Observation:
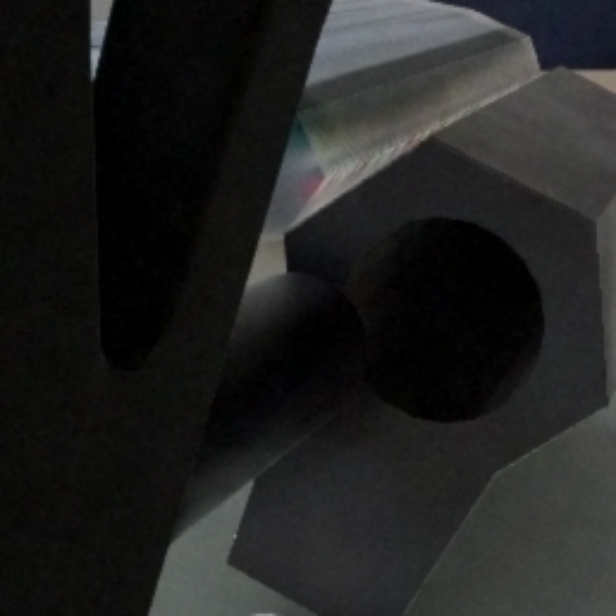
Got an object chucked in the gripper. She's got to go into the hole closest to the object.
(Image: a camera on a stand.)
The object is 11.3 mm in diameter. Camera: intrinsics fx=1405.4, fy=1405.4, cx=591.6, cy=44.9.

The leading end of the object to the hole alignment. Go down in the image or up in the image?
up
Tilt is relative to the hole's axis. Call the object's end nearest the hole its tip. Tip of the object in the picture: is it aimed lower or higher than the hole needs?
lower
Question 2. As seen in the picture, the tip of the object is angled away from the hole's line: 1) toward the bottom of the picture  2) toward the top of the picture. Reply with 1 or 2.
1
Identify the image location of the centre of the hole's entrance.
(441, 320)
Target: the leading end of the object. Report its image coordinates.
(293, 349)
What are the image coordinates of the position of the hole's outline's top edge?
(440, 216)
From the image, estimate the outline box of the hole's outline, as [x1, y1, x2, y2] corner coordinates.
[341, 217, 544, 422]
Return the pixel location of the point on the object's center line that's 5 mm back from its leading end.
(269, 363)
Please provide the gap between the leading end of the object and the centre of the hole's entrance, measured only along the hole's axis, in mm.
3.0 mm
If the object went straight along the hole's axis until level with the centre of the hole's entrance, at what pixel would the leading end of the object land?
(308, 337)
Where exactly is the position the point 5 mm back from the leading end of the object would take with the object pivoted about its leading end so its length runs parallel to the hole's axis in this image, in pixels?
(268, 369)
